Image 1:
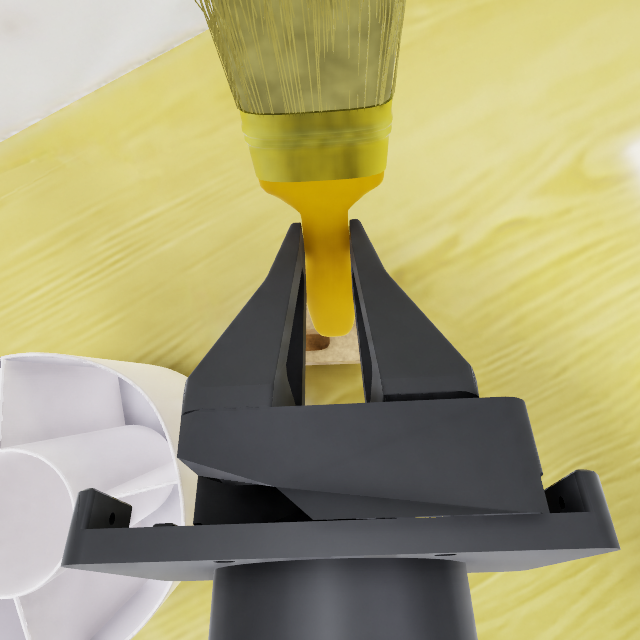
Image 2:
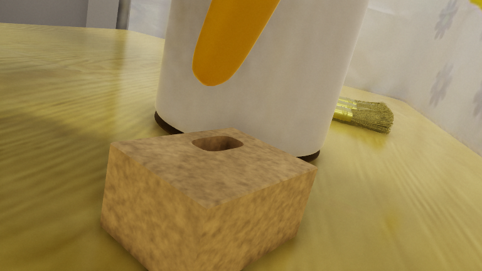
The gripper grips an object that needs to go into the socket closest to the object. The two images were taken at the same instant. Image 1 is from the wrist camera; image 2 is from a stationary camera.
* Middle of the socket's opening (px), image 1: [309, 340]
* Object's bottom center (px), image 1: [334, 332]
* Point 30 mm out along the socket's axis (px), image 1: [305, 334]
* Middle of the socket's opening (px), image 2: [218, 143]
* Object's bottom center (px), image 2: [206, 82]
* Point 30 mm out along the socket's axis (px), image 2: [236, 63]
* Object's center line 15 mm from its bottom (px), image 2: [227, 40]
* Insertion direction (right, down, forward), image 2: [-0.23, 0.93, 0.29]
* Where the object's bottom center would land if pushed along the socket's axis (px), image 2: [193, 148]
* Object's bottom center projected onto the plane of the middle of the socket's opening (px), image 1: [334, 337]
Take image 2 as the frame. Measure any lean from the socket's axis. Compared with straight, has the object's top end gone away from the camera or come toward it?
Toward
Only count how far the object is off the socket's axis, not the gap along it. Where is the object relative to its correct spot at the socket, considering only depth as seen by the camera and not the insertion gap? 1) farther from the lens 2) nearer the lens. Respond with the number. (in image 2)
2
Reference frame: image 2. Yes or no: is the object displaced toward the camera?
Yes
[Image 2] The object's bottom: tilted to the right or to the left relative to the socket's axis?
Left
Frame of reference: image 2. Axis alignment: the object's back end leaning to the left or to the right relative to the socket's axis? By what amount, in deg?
14 degrees right
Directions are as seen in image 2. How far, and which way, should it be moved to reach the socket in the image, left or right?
8.3 mm right
